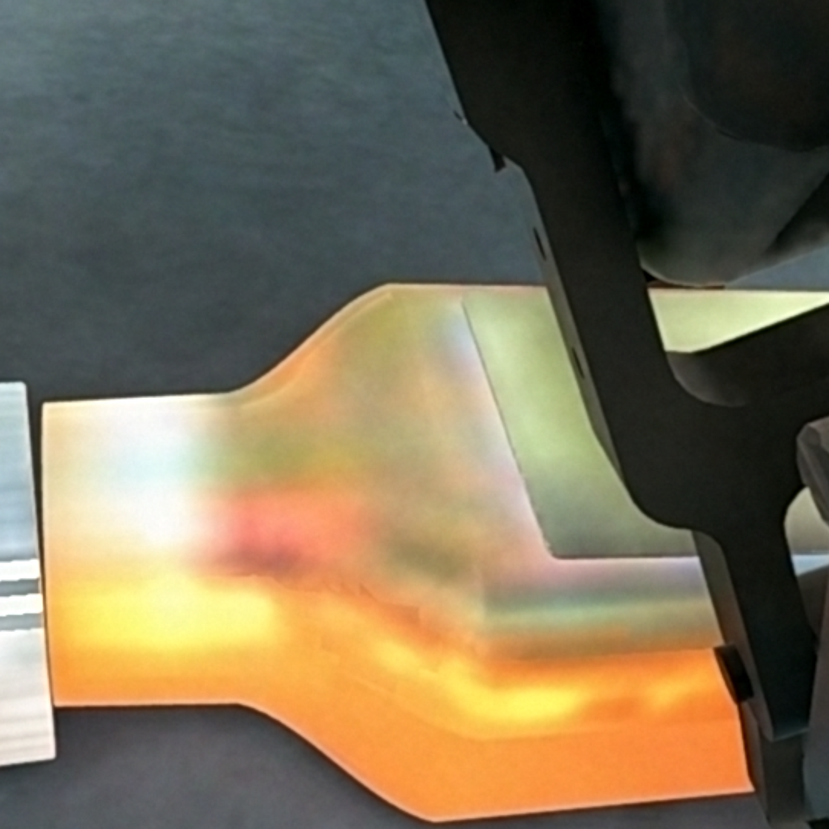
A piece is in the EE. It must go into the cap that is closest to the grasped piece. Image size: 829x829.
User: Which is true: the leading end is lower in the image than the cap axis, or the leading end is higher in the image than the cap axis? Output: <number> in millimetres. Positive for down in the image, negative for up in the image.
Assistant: -1.6
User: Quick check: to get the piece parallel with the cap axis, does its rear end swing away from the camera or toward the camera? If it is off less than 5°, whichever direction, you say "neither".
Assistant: neither
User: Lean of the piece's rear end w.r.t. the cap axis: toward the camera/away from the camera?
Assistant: Toward
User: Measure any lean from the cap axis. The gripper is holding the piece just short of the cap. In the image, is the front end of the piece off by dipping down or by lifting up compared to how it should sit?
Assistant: up
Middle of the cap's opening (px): (39, 569)
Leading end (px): (50, 554)
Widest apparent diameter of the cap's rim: 343 px
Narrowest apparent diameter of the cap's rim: 4 px
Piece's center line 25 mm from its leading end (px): (274, 546)
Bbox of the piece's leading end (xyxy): [41, 404, 57, 705]
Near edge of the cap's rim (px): (39, 571)
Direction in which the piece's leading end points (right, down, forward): [-0.97, 0.03, -0.23]
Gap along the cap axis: 1.2 mm
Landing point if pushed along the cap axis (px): (38, 555)
